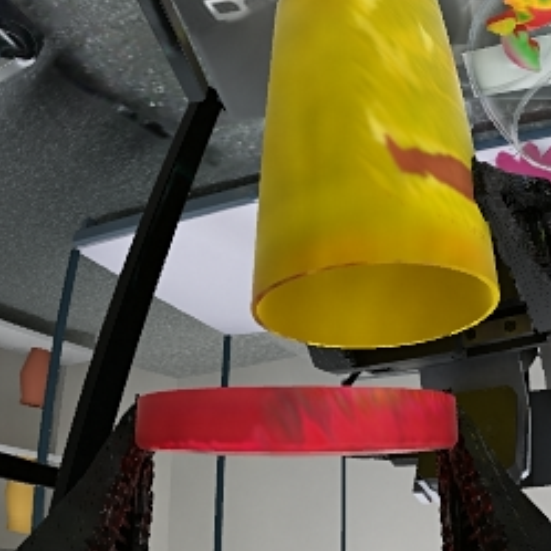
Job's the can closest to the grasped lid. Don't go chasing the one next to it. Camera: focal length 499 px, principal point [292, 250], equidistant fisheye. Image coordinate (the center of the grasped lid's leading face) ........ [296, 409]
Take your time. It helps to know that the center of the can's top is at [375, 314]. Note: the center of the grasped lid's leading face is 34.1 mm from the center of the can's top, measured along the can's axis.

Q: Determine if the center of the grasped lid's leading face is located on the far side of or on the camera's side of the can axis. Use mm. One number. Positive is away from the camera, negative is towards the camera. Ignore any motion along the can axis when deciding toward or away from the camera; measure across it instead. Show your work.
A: Leading end at [296, 409], can at [375, 314]
Gap along the axis ≈ 34.1 mm
Pushed straight on, it lands at [298, 297]
Its miss has a component of 19.0 px towards the camera
Scale that way ≈ 1.11 px/mm
Offset = 19.0 / 1.11 = 17.1 mm
Answer: -17.1
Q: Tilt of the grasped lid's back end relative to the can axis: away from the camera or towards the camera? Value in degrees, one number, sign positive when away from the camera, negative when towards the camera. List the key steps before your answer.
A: If it were straight, the grasped lid would be seen about 81° from end-on
It's seen about 84° from end-on
Its back end leans 84 - 81 = 3° away from the camera, so its leading end points towards the camera
Answer: 3
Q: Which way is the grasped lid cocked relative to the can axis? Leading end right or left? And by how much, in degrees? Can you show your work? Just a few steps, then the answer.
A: Leading end at [296, 409]
10 mm back along its center line: [296, 444]
If it were straight, that would be at [296, 444]
The difference has a component of 0.5 px right
At about 3.62 px/mm, that's 0.5 / 3.62 = 0.1 mm
Its back end leans asin(0.1 / 10) = 1° that way, so its leading end points left
Answer: Left, 1 degree
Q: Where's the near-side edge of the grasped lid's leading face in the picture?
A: [277, 386]
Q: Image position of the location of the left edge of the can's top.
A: [250, 316]
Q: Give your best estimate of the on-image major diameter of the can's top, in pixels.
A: 249 px
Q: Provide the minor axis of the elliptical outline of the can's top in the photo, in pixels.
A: 86 px
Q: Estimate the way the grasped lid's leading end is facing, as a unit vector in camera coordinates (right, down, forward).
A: [0.00, -0.91, 0.41]
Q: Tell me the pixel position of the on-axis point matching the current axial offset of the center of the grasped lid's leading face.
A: [379, 416]
